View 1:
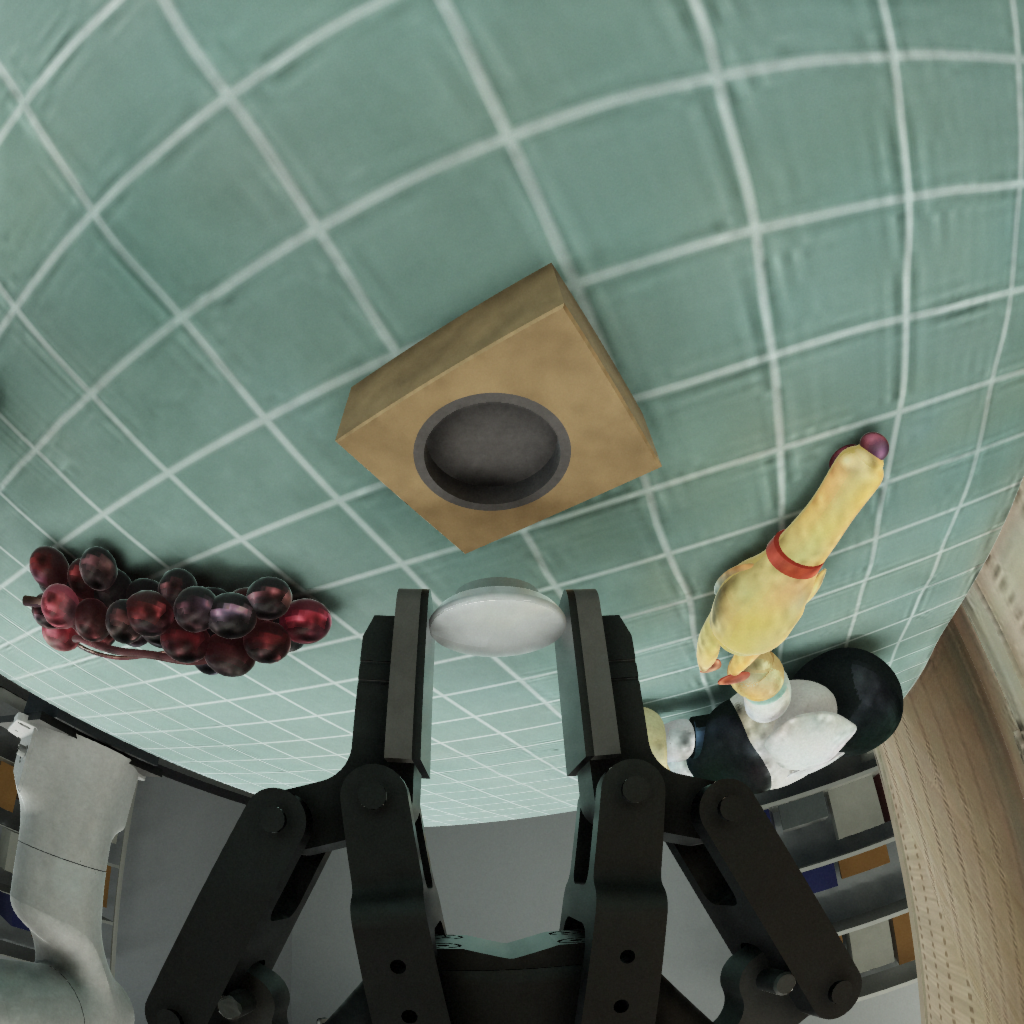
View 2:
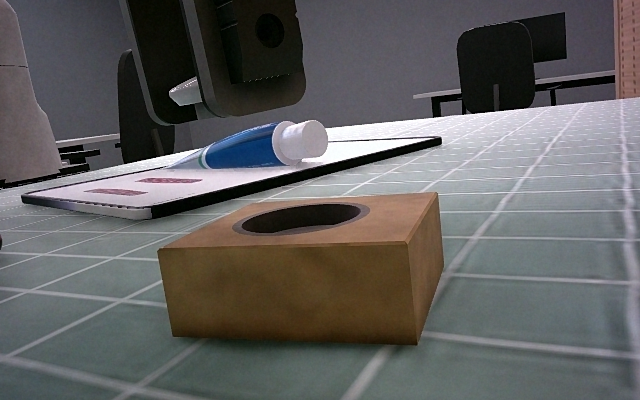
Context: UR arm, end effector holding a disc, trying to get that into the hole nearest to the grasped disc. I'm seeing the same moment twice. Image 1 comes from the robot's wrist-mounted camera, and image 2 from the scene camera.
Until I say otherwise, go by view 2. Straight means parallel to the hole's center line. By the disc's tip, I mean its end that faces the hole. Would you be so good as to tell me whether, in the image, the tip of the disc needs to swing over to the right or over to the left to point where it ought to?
It needs to swing 4° over to the left.
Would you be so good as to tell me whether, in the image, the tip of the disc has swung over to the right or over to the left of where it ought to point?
It has swung 4° over to the right.
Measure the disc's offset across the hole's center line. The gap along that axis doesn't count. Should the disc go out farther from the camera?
Yes
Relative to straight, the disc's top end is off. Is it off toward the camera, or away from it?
toward
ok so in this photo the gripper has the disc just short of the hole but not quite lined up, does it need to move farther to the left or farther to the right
farther to the right
